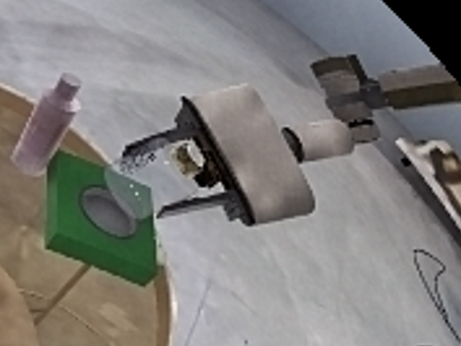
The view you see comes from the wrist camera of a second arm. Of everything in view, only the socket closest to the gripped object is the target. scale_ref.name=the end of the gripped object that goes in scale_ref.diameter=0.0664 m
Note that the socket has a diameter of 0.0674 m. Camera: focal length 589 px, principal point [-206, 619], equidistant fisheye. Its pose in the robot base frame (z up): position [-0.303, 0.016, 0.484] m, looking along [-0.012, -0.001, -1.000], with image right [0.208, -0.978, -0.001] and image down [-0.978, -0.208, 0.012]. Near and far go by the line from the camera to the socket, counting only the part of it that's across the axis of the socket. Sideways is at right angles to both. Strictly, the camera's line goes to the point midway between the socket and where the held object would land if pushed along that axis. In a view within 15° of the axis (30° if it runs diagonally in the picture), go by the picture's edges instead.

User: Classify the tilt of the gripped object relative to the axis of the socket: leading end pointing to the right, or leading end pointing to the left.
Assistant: Left
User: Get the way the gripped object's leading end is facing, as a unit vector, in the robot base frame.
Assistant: [-0.07, 0.39, -0.92]
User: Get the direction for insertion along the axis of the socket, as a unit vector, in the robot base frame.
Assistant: [0.00, 0.00, -1.00]
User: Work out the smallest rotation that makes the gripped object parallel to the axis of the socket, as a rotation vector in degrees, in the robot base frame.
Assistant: [-23, -4, 0]
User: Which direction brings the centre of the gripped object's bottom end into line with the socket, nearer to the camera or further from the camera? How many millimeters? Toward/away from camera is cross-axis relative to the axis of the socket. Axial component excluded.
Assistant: Hard to tell from this view: probably between 7.0 mm nearer and 14.0 mm further. A closer look or another angle would help.
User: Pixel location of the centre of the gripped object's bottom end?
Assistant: [123, 193]
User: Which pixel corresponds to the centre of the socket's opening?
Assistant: [109, 211]
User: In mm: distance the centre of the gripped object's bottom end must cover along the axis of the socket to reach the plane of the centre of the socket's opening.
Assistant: Unclear at this size: probably 0 to 61 mm. A closer look would help.
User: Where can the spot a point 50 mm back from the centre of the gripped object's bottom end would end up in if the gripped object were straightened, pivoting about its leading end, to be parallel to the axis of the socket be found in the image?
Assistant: [145, 165]
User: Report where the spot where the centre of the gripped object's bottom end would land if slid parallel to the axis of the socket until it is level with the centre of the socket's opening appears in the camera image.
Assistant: [109, 211]
